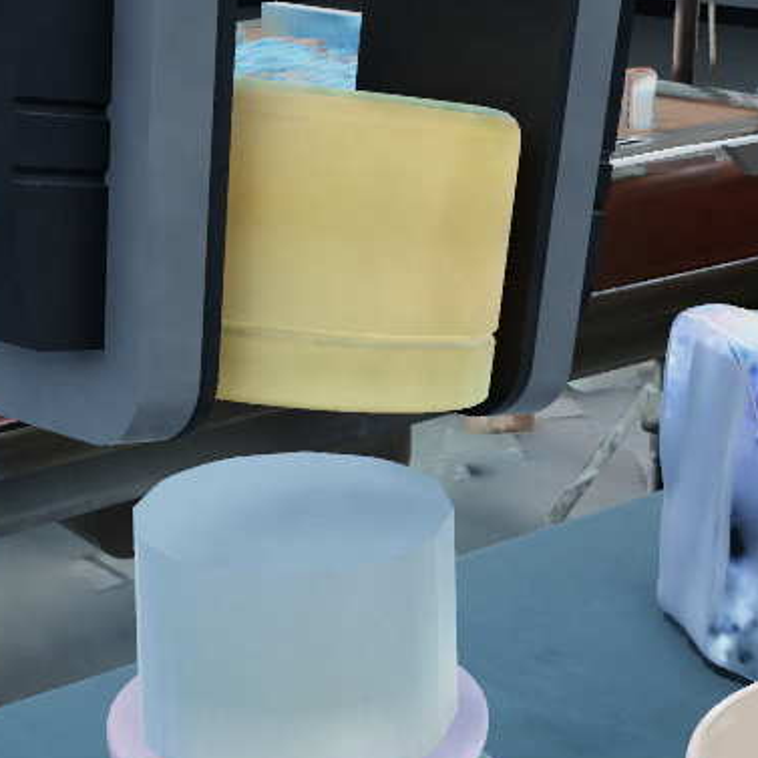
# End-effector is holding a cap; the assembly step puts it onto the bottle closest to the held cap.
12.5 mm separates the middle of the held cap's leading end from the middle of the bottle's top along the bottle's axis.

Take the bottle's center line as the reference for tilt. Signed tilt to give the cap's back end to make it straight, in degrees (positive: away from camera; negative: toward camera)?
-10°
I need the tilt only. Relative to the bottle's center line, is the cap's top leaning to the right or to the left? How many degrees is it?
right, 8°
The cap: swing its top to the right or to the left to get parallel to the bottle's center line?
left
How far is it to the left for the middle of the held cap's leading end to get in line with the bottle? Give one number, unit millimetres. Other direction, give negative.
-0.2
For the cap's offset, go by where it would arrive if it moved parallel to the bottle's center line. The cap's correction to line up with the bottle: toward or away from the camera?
Away
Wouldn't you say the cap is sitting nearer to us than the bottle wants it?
Yes
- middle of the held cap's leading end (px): (284, 375)
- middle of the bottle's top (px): (292, 507)
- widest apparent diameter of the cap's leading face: 410 px
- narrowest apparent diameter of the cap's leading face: 58 px
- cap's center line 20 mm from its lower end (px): (308, 105)
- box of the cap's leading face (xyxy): [78, 343, 486, 414]
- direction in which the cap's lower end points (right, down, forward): [-0.10, 0.94, 0.33]
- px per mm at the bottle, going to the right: 11.9
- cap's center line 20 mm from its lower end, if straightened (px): (272, 107)
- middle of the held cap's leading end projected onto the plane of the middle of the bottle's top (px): (290, 523)
